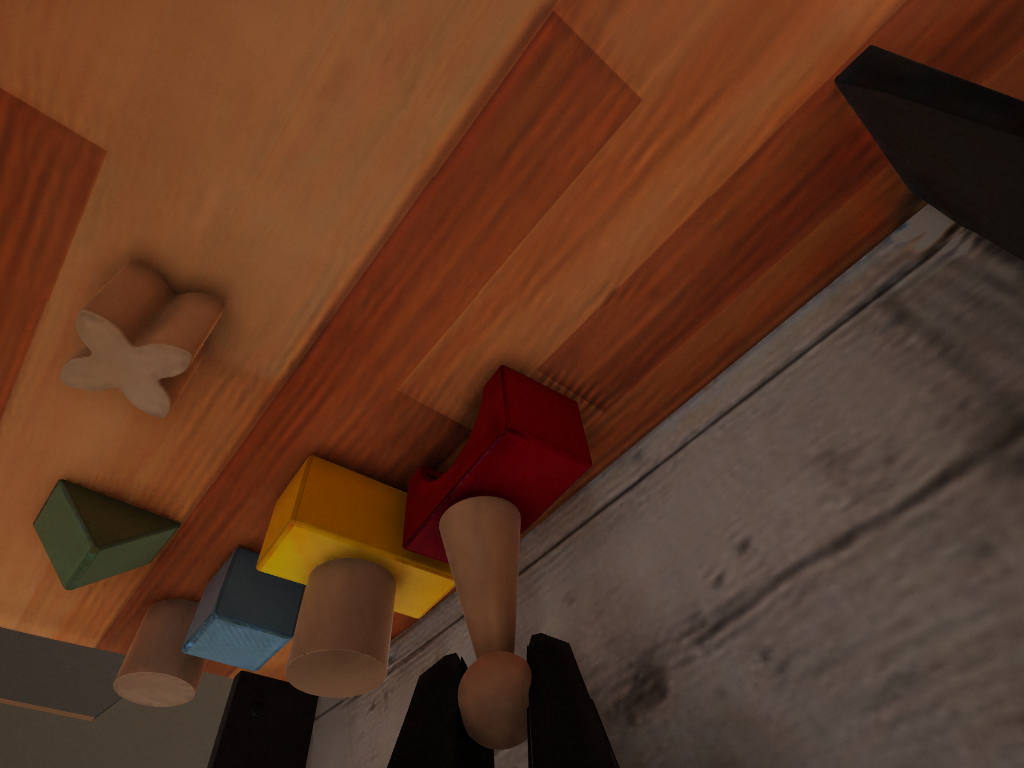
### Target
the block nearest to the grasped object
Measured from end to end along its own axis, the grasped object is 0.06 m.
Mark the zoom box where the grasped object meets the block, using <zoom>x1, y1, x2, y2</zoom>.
<zoom>250, 208, 810, 768</zoom>
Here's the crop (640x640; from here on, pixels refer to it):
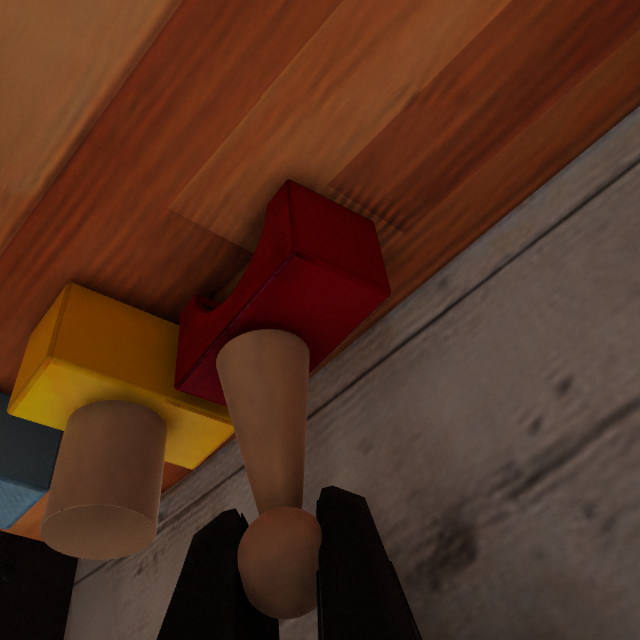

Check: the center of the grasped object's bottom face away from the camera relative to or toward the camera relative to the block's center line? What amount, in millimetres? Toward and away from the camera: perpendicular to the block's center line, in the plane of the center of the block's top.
away, 2.0 mm

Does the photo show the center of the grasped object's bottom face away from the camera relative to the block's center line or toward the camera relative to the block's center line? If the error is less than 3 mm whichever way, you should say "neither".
neither

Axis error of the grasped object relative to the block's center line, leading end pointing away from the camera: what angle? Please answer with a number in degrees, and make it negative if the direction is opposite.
-1

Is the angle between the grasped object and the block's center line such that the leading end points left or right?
left

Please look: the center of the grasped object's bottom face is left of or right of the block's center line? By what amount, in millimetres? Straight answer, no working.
left, 3.9 mm

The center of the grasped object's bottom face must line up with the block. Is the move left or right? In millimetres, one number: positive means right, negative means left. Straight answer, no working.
3.9
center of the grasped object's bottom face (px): [262, 358]
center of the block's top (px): [277, 345]
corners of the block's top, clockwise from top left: [294, 250], [393, 296], [263, 421], [171, 391]
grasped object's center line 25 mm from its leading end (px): [273, 446]
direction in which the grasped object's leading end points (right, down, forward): [-0.14, -0.63, 0.76]
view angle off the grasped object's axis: 53 degrees
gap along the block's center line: 2.3 mm
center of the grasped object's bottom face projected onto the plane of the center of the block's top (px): [262, 351]
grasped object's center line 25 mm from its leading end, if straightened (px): [266, 445]
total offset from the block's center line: 4.4 mm
